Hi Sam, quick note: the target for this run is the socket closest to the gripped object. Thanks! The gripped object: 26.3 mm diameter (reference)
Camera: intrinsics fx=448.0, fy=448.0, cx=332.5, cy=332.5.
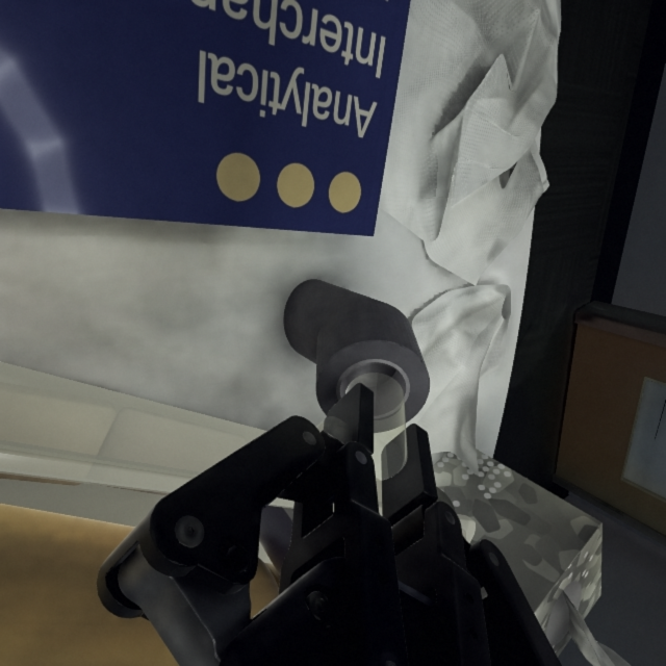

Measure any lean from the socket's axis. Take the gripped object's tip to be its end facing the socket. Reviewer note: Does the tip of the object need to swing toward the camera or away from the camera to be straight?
The tip needs to swing 1.9° toward the camera.

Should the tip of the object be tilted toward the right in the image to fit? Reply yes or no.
no
